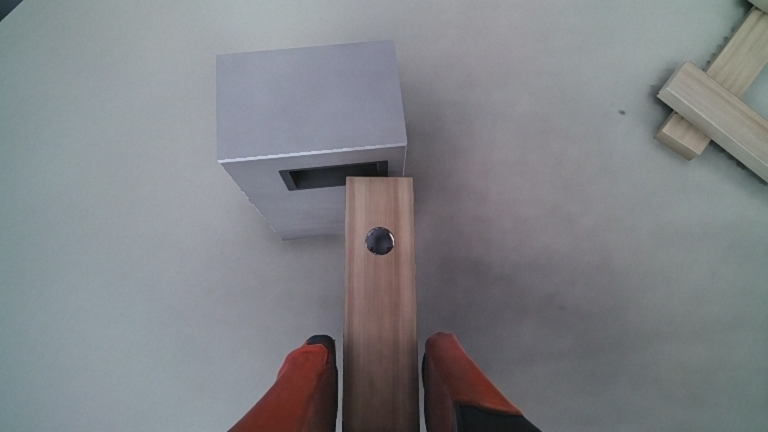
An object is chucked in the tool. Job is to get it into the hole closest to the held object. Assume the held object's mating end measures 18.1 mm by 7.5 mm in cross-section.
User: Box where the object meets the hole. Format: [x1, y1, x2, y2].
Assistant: [250, 20, 550, 320]
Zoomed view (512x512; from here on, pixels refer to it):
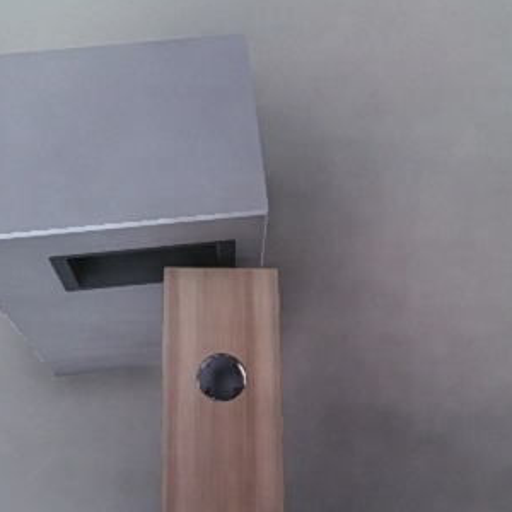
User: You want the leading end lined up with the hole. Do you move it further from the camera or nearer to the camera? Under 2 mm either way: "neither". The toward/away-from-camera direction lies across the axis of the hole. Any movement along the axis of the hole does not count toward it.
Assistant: neither
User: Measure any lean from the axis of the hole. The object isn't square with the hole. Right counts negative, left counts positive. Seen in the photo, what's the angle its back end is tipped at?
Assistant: 5°
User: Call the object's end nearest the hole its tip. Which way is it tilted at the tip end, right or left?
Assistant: right
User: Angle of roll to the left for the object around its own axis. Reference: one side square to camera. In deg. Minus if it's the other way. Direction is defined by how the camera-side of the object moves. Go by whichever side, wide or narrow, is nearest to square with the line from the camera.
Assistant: -3
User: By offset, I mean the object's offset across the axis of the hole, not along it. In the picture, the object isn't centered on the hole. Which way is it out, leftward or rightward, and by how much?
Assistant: Rightward, 11.8 mm
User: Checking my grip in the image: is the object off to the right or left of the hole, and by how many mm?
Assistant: Right, 11.8 mm
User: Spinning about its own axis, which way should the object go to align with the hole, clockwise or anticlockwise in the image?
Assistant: It should go anticlockwise.
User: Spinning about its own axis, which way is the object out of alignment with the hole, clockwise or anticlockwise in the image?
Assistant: It's out clockwise.
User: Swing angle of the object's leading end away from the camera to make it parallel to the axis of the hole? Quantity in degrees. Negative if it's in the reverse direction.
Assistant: -1
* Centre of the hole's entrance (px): [146, 266]
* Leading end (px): [220, 275]
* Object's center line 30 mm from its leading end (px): [221, 460]
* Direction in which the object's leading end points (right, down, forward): [-0.01, -0.95, 0.30]
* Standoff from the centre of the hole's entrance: 0.29 cm
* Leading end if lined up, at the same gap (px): [147, 283]
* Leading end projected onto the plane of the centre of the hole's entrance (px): [218, 258]
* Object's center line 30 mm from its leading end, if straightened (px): [240, 460]
